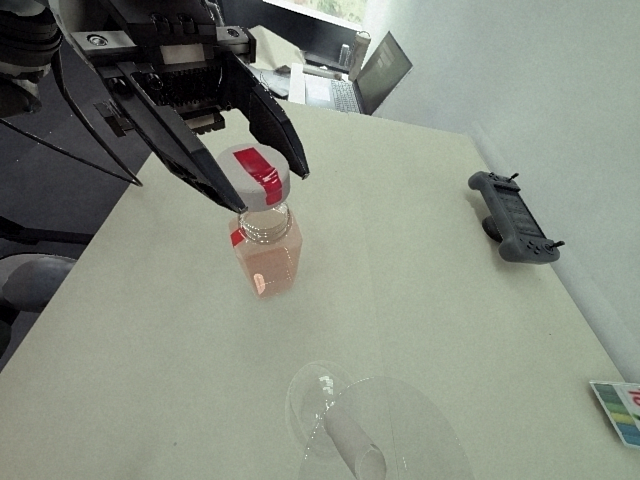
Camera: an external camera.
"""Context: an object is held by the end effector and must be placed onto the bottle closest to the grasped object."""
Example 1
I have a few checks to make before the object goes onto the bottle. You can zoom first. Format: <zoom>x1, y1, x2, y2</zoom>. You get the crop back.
<zoom>180, 140, 320, 280</zoom>
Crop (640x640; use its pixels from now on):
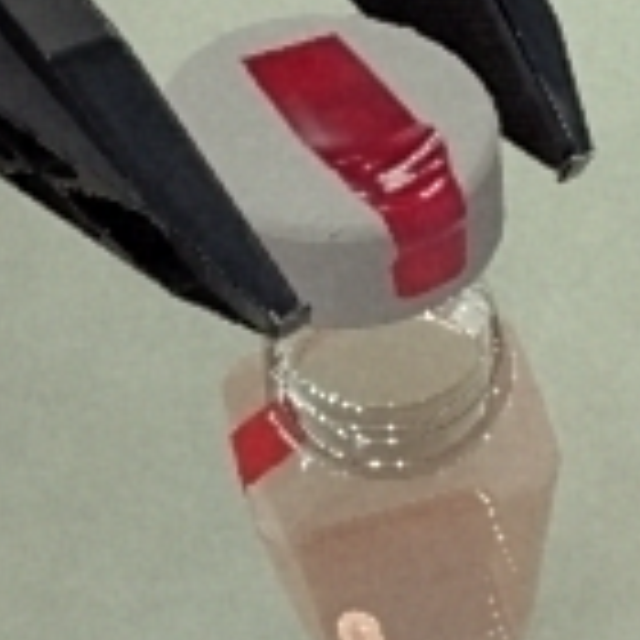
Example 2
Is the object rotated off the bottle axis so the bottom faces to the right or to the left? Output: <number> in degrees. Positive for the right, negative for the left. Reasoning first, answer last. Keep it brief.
Bottom at (348, 206)
10 mm back along its center line: (338, 144)
If it were straight, that would be at (339, 145)
The difference has a component of 0.3 px to the left
At about 8.77 px/mm, that's 0.3 / 8.77 = 0.0 mm
Its top leans asin(0.0 / 10) = 0° that way
Final answer: 0
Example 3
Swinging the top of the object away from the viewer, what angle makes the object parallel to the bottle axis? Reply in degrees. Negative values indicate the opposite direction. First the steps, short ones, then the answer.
If it were straight, the object would be seen about 45° from end-on
It's seen about 46° from end-on
Its top leans 46 - 45 = 1° away from the viewer, so its bottom points toward the viewer
Final answer: -1
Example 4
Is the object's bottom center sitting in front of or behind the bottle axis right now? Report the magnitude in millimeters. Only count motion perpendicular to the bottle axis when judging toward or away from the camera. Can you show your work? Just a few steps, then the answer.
Bottom at (348, 206), bottle at (385, 315)
Gap along the axis ≈ 24.2 mm
Pushed straight on, it lands at (364, 322)
Its miss has a component of 5.3 px toward the viewer
Scale that way ≈ 5.2 px/mm
Offset = 5.3 / 5.2 = 1.0 mm
Final answer: 1.0 mm in front
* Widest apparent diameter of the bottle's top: 238 px
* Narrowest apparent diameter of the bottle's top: 181 px
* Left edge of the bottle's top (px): (262, 324)
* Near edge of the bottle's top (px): (398, 412)
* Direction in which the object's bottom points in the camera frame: [-0.17, 0.50, 0.85]
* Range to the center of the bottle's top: 14.2 cm
